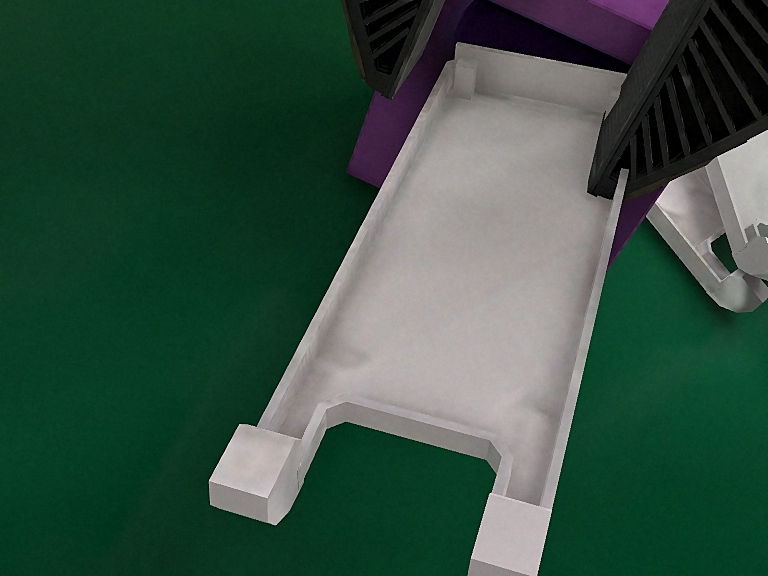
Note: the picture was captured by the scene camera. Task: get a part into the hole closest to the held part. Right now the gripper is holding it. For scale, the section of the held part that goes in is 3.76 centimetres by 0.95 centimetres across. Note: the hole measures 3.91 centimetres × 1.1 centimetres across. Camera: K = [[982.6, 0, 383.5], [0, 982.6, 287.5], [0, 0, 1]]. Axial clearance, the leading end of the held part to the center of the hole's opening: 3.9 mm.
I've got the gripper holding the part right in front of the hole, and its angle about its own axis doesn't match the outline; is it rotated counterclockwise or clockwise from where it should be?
It's rotated 15.3° counterclockwise from where it should be.
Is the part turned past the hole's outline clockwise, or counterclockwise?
counterclockwise
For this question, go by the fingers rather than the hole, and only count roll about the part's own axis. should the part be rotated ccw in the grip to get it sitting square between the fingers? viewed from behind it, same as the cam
no
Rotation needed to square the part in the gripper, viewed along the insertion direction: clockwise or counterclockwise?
Clockwise
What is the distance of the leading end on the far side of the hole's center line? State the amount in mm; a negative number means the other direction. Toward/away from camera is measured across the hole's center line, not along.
2.6
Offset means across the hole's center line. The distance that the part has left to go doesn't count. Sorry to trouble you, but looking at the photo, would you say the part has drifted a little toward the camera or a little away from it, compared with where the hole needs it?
away
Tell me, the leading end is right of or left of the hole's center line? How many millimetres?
left, 0.3 mm
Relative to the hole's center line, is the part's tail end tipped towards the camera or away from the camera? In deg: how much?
towards, 0.2°
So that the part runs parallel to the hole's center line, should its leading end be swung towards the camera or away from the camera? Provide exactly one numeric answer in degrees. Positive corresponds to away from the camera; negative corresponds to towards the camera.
-0.2
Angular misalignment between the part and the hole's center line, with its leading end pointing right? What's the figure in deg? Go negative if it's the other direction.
-0.3
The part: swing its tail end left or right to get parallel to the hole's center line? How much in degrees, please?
left, 0.3°
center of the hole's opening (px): x=554, y=59
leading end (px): x=544, y=80
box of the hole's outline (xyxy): [453, 0, 653, 119]
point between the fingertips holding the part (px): x=523, y=139
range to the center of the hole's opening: 19.3 cm
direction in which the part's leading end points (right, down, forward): [0.30, -0.66, 0.69]
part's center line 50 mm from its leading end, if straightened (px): x=480, y=247
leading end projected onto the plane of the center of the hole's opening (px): x=548, y=70
